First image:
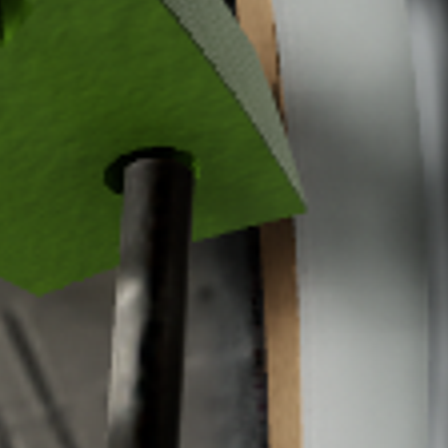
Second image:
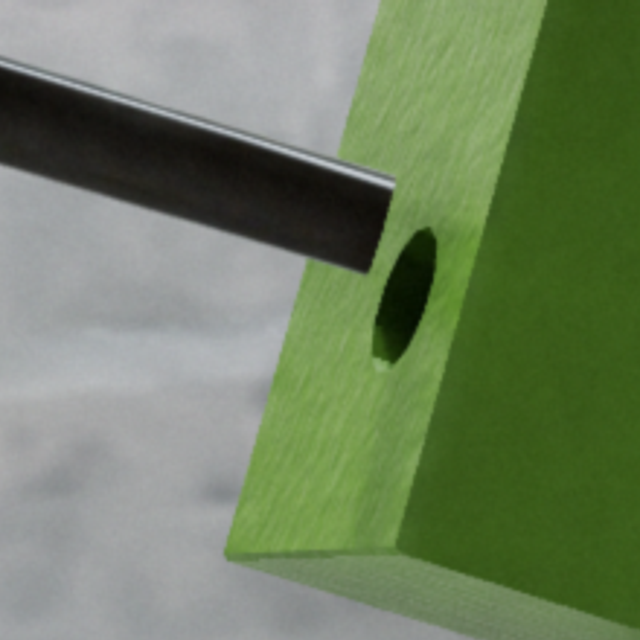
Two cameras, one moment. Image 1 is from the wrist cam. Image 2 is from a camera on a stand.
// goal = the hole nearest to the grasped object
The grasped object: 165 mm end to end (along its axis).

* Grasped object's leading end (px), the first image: [159, 174]
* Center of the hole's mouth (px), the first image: [152, 173]
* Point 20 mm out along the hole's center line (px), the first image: [182, 318]
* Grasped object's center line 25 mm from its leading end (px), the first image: [146, 384]
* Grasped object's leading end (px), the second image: [381, 226]
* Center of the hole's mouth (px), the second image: [403, 299]
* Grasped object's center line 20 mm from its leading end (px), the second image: [84, 135]
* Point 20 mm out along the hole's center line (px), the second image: [122, 200]
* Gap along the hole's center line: 3.5 mm
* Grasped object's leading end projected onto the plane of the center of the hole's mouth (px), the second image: [429, 243]
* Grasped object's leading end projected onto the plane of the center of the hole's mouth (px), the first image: [154, 151]
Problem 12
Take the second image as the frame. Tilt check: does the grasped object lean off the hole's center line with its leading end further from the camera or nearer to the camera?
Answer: Nearer
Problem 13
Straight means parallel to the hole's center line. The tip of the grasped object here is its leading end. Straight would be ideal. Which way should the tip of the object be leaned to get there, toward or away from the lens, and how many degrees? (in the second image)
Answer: Away from the lens, 13°
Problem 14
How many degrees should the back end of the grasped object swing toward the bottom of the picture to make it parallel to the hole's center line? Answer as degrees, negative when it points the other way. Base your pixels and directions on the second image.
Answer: -3
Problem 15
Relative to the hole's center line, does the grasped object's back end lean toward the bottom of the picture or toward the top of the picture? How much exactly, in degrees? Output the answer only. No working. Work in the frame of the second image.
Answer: Down, 3°
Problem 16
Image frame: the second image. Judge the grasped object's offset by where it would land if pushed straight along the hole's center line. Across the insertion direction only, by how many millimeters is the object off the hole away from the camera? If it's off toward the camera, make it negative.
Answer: -1.3 mm
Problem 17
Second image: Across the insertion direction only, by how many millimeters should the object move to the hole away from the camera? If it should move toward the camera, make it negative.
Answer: +1.3 mm
